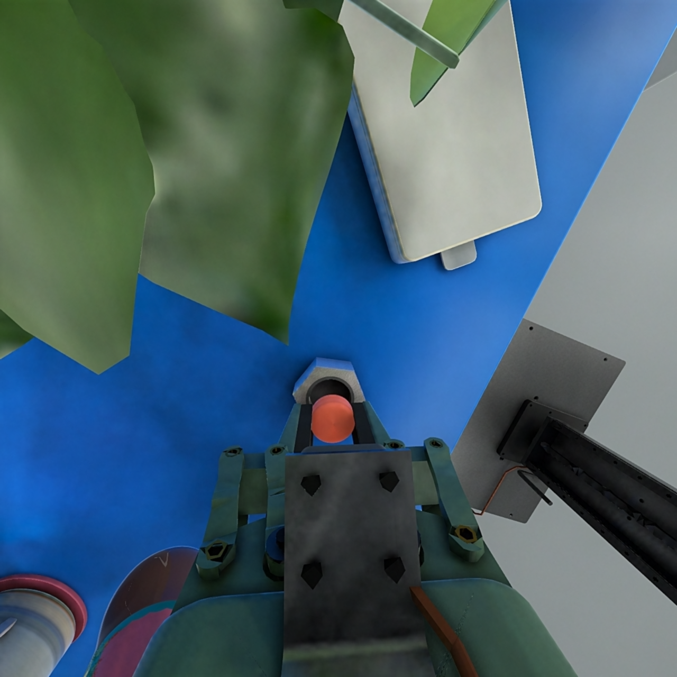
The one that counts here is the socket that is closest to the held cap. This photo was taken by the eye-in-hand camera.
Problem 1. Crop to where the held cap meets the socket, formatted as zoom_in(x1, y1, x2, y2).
zoom_in(270, 350, 370, 450)
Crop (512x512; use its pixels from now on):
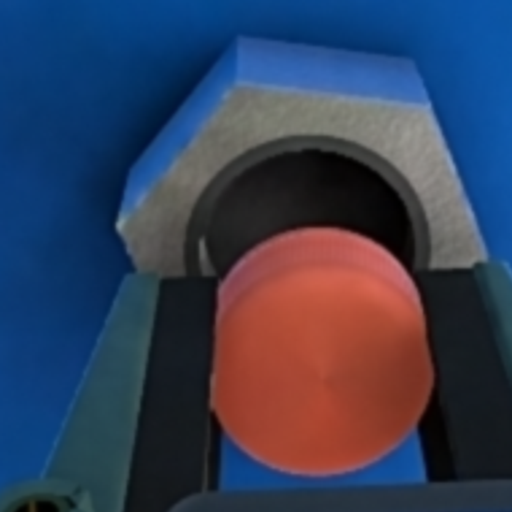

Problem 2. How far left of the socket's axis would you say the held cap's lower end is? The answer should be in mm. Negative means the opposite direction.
0
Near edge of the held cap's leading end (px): (308, 223)
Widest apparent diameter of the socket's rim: 216 px
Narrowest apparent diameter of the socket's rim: 199 px
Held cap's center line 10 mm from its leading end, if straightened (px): (319, 360)
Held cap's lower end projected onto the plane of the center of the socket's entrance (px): (312, 281)
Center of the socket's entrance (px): (308, 251)
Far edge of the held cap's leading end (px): (323, 416)

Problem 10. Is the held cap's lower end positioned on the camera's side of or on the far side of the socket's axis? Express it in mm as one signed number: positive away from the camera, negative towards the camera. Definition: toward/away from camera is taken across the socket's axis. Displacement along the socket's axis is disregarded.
5

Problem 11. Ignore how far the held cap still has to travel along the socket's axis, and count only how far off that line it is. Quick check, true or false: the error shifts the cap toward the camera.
False
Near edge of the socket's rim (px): (299, 150)
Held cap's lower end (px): (315, 321)
